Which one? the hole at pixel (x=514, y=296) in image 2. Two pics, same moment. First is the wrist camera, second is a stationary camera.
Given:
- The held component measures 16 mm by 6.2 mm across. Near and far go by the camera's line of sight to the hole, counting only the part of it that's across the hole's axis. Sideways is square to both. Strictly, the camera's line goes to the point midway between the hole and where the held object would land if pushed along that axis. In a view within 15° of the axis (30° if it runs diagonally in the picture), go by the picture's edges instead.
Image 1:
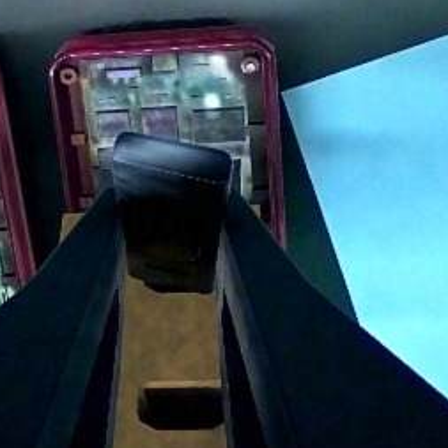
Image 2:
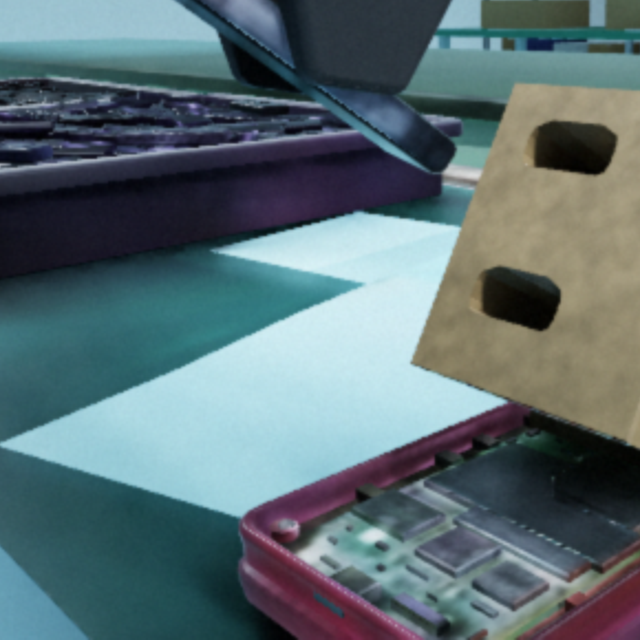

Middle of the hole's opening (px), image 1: x=184, y=273
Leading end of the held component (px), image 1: x=172, y=274
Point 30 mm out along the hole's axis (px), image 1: x=167, y=204
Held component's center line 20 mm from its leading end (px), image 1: x=171, y=231
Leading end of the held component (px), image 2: x=426, y=151
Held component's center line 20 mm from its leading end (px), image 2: x=321, y=74
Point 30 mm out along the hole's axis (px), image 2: x=389, y=231
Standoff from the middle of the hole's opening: 28 mm
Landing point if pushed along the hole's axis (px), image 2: x=537, y=221
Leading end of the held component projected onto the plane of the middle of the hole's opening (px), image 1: x=188, y=333
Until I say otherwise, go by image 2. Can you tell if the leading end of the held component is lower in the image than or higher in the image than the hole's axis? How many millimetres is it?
12 mm higher
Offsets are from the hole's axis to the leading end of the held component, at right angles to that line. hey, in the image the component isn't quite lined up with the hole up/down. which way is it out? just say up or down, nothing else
up
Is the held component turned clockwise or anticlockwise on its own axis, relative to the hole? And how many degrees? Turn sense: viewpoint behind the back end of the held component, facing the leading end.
12° clockwise
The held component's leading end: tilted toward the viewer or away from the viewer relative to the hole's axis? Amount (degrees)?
8° toward
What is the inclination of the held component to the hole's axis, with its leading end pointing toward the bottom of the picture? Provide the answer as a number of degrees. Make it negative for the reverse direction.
+4
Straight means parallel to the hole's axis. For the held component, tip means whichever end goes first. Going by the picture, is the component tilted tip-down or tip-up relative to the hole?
tip-down
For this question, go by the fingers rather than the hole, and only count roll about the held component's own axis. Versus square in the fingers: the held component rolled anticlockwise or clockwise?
Clockwise
